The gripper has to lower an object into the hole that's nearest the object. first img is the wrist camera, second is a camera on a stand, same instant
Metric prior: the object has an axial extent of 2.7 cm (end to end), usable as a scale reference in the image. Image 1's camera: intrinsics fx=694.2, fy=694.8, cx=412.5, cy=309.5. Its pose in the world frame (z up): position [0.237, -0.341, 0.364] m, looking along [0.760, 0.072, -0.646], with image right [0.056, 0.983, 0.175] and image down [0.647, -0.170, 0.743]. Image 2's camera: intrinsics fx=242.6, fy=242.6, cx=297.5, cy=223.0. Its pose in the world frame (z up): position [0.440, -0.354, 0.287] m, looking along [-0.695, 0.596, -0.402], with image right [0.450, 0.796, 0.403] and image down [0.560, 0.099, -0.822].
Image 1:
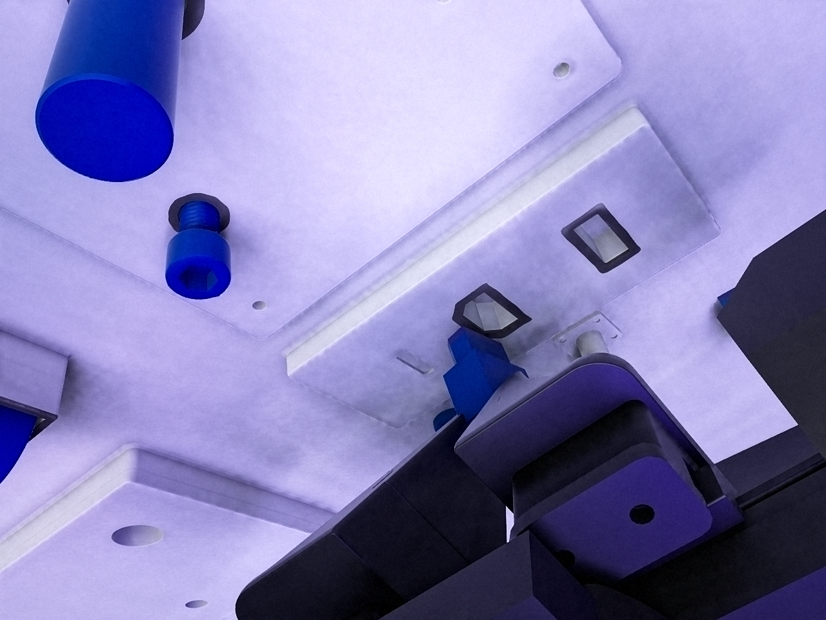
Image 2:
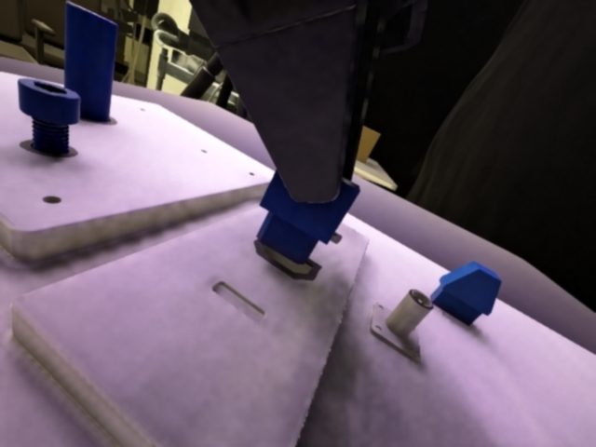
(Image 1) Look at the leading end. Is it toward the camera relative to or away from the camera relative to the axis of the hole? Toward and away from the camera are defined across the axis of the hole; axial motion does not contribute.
Away
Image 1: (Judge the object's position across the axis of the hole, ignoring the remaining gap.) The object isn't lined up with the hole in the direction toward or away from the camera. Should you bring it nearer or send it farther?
Nearer
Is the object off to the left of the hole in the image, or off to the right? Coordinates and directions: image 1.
It's off to the left.
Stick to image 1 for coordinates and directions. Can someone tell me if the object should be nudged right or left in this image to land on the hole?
It should be nudged right.
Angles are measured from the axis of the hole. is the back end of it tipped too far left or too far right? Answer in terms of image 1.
right
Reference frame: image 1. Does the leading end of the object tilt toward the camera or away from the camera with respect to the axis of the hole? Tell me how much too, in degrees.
1° away
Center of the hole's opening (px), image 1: [488, 316]
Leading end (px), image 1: [472, 343]
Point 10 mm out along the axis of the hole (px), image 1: [498, 343]
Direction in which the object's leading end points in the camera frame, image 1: [-0.26, -0.71, 0.66]
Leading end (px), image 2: [281, 248]
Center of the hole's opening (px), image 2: [286, 257]
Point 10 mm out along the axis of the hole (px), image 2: [298, 233]
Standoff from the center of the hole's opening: 6 mm
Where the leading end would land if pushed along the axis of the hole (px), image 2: [274, 263]
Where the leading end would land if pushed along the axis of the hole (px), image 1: [467, 327]
